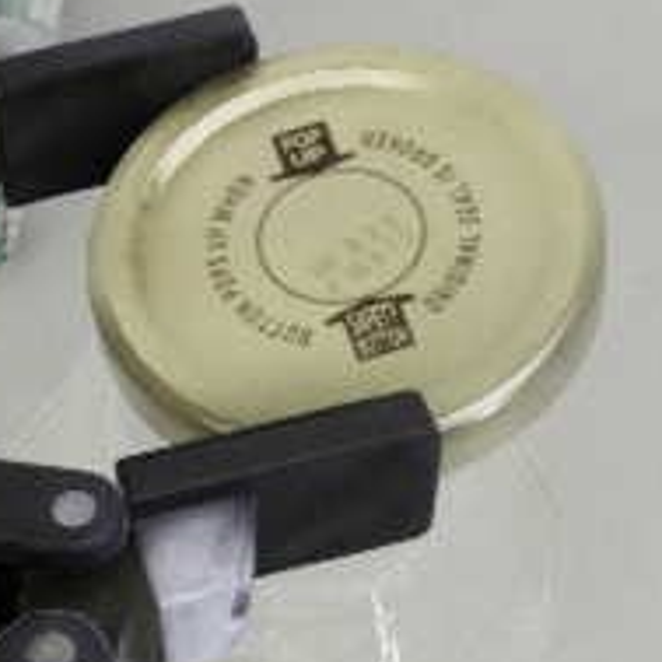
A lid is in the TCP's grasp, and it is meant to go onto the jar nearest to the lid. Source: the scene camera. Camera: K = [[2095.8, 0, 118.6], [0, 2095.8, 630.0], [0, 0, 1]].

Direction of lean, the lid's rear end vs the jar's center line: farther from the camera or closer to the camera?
closer
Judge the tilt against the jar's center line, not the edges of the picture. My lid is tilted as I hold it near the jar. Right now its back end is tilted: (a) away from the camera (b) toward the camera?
b
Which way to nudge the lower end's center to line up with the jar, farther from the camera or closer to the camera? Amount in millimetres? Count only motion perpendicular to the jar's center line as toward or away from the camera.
6.7 mm closer
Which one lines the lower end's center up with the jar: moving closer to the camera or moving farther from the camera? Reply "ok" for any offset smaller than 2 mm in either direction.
closer
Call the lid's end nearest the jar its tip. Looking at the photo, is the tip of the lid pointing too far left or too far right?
It's pointing too far right.
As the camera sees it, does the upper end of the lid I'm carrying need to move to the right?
Yes
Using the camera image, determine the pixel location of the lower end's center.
[345, 281]
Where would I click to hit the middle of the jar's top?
[301, 368]
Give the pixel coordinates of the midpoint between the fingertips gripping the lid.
[377, 248]
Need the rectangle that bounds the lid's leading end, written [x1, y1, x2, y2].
[95, 87, 603, 496]
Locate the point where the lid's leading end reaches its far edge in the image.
[374, 86]
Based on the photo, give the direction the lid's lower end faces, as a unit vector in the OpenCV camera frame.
[0.16, 0.47, 0.87]
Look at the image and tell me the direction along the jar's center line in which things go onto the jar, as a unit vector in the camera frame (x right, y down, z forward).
[-0.02, 0.51, 0.86]
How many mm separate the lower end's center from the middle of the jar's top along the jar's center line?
11.2 mm
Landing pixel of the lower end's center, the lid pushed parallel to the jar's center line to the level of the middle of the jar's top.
[335, 335]
